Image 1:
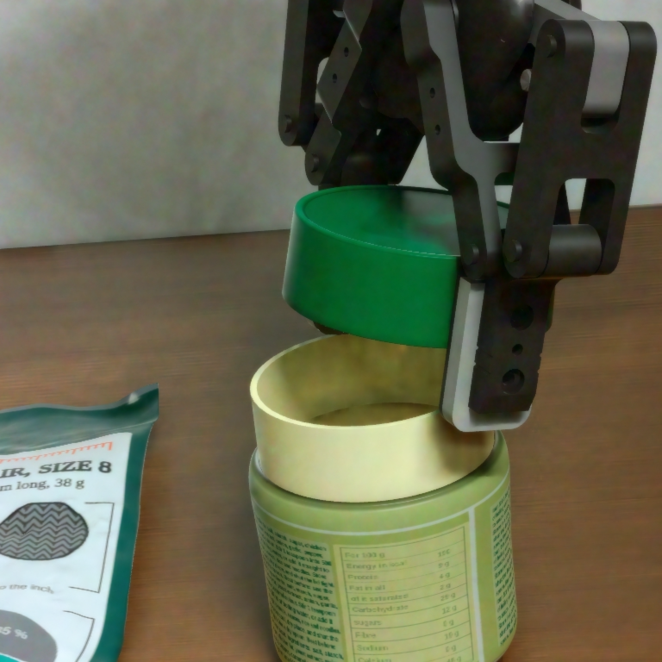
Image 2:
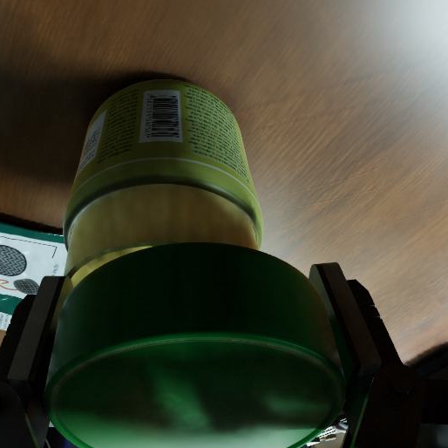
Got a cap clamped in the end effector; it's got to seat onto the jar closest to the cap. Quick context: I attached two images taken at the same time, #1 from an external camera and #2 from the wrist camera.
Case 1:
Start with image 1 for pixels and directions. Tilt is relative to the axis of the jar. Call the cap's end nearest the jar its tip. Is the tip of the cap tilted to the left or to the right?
The tip is tilted to the left.
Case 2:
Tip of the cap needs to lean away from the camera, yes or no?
Yes
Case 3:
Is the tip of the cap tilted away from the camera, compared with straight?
No
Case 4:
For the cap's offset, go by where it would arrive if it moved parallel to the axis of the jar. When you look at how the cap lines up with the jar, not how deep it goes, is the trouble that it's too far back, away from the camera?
No
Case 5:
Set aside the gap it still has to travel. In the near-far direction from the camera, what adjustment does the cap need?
Move it farther from the camera.
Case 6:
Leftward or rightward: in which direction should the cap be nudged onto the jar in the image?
Leftward
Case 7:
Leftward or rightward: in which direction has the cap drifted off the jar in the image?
Rightward
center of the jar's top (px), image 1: (368, 376)
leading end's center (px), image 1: (417, 305)
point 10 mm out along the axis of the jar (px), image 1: (365, 340)
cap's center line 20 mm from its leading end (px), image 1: (425, 229)
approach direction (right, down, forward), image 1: [0.10, 0.91, 0.40]
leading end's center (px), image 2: (193, 346)
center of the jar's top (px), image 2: (162, 304)
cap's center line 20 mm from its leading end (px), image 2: (195, 414)
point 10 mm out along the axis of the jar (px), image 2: (162, 333)
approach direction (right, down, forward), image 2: [-0.02, -0.70, 0.71]
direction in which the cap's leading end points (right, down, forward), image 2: [0.00, -0.52, 0.85]
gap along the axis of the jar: 19.5 mm
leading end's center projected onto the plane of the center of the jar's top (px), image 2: (190, 282)
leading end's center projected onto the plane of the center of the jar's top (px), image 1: (423, 375)
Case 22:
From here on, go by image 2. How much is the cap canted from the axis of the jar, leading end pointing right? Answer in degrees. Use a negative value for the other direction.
1
